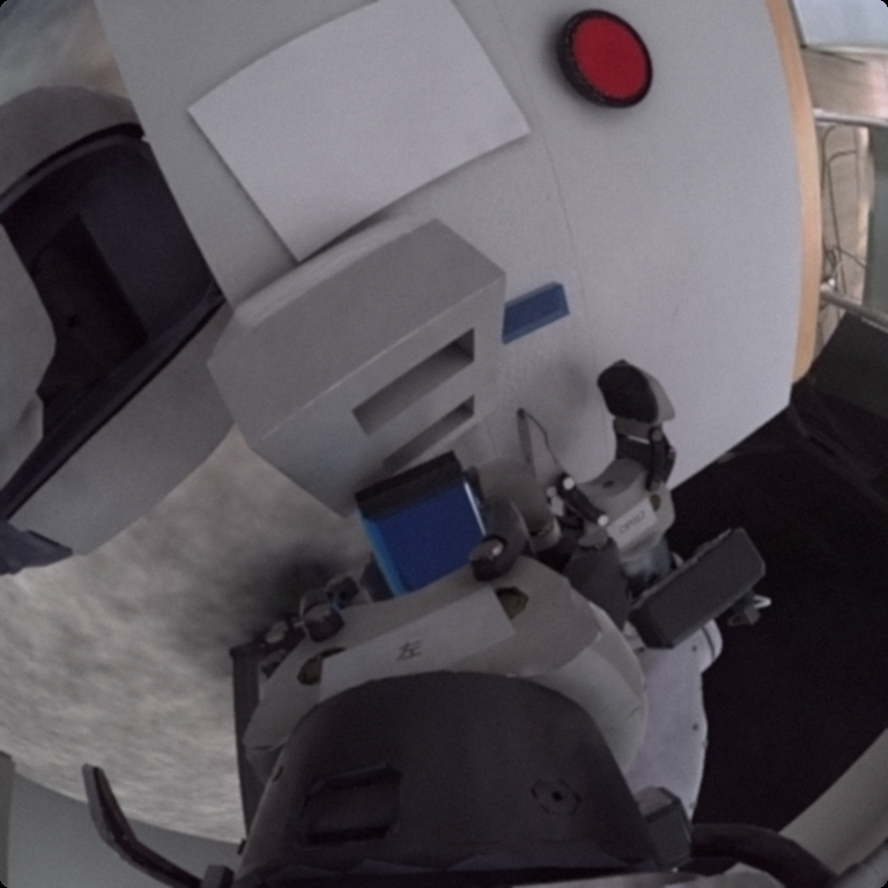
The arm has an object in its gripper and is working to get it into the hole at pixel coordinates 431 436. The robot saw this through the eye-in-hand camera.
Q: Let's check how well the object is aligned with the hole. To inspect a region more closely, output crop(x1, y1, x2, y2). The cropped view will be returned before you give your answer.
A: crop(270, 320, 570, 620)
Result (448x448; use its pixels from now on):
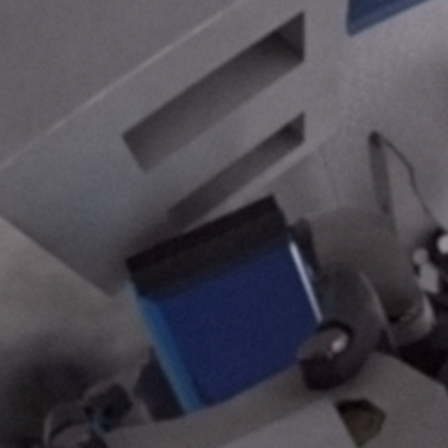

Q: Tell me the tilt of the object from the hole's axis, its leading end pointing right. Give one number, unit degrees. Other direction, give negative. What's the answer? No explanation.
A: 15

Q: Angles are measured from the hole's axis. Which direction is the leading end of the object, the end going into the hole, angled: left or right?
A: right

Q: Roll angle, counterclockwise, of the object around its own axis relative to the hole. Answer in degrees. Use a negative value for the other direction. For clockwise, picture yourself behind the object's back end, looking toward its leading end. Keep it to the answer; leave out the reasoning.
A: 6

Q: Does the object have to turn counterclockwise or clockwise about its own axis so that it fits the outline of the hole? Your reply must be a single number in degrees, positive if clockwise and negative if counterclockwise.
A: 6

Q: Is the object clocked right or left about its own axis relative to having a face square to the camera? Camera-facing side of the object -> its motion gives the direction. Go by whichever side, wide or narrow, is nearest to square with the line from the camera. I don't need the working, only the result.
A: Left

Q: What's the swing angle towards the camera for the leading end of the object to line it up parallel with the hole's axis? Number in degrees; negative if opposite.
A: -1

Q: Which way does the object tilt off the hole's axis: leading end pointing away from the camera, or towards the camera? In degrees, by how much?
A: Towards, 1 deg
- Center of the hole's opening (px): [240, 174]
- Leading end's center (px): [203, 231]
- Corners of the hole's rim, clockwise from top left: [165, 211], [304, 110], [304, 142], [179, 234]
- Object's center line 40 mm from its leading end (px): [255, 357]
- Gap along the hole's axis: 7.9 mm
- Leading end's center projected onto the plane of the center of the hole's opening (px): [188, 211]
